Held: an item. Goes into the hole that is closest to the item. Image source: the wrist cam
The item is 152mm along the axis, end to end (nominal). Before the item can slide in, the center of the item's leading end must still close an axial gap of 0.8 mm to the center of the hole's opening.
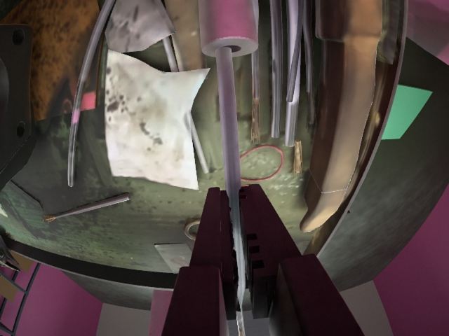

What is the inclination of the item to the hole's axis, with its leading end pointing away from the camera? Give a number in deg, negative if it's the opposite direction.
1
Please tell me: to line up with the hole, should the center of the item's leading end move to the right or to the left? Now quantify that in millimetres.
2.0 mm right
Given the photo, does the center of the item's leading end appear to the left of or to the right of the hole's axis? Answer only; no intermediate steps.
left
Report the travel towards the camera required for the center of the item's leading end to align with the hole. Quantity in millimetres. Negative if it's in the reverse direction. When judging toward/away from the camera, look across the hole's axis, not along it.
-2.1
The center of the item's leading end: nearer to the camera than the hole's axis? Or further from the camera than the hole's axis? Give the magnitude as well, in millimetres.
2.1 mm nearer
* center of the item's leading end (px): [223, 49]
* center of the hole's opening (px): [230, 49]
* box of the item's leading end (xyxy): [215, 46, 231, 52]
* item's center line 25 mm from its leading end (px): [230, 128]
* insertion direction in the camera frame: [-0.08, -0.97, -0.24]
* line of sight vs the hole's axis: 70°
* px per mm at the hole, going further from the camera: 1.0
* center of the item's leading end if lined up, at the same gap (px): [230, 51]
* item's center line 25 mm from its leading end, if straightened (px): [229, 128]
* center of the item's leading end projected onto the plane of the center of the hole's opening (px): [223, 47]
